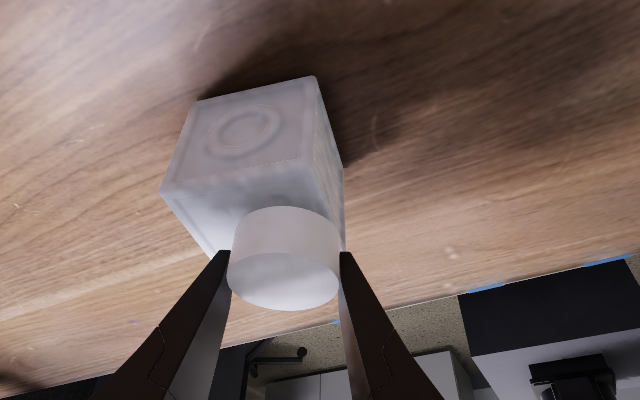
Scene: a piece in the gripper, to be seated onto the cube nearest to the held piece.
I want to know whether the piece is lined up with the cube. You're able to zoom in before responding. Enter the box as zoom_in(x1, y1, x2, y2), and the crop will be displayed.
zoom_in(110, 0, 480, 370)
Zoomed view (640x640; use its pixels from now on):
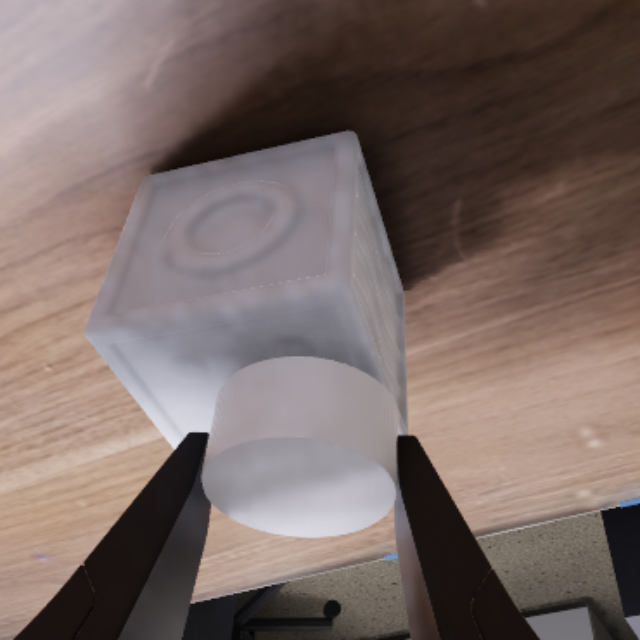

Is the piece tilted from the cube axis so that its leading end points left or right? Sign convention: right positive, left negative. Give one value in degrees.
1

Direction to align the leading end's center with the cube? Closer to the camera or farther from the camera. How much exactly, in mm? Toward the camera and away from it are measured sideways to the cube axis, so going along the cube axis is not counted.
2.8 mm farther

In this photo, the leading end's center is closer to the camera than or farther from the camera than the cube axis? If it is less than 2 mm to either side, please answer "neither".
Closer

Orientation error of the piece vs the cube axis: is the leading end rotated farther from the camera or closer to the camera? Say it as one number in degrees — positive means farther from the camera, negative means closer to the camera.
-1

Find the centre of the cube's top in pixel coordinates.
(259, 396)

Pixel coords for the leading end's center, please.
(307, 414)

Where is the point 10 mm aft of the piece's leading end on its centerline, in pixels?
(303, 457)

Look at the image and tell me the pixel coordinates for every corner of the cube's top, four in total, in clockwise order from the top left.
(77, 331), (348, 282), (410, 451), (194, 479)

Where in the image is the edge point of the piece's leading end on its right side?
(397, 425)

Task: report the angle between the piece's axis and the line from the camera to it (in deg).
54

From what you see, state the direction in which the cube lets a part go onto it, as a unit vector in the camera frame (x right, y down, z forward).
[0.02, -0.74, 0.68]

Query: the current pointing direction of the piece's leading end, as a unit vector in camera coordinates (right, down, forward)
[0.04, -0.75, 0.66]

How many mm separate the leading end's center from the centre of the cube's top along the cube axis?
5.5 mm

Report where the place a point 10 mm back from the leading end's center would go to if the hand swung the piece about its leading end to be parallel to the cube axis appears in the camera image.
(303, 456)

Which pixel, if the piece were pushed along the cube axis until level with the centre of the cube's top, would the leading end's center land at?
(309, 393)
